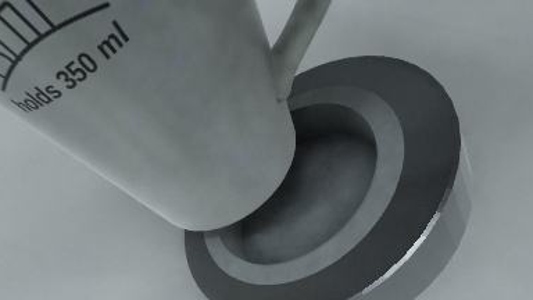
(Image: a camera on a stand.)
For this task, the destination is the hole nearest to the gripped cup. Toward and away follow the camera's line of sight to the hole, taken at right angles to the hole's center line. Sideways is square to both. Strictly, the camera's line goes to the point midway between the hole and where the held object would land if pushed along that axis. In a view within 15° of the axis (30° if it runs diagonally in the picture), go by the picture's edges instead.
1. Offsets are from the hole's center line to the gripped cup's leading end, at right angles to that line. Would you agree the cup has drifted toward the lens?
No
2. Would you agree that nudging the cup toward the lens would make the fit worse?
No
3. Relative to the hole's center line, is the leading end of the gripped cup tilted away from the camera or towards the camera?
away
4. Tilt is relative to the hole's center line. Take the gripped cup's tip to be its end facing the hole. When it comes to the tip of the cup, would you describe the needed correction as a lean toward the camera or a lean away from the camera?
Toward
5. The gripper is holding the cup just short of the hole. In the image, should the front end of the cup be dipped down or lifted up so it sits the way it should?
up
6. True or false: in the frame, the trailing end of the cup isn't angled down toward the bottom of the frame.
True
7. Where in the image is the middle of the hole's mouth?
(281, 181)
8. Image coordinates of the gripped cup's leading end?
(220, 163)
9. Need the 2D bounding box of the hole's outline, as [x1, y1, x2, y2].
[215, 103, 376, 264]
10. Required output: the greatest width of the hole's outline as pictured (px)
189
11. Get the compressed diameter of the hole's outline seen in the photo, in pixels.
127
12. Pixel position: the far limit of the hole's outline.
(241, 149)
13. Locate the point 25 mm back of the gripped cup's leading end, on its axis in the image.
(190, 125)
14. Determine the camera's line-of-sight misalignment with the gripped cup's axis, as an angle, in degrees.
49
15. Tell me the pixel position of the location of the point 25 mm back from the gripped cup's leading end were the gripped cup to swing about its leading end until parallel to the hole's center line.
(180, 131)
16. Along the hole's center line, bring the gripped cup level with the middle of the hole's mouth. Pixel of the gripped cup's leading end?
(236, 177)
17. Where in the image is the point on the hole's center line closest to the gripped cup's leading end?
(265, 166)
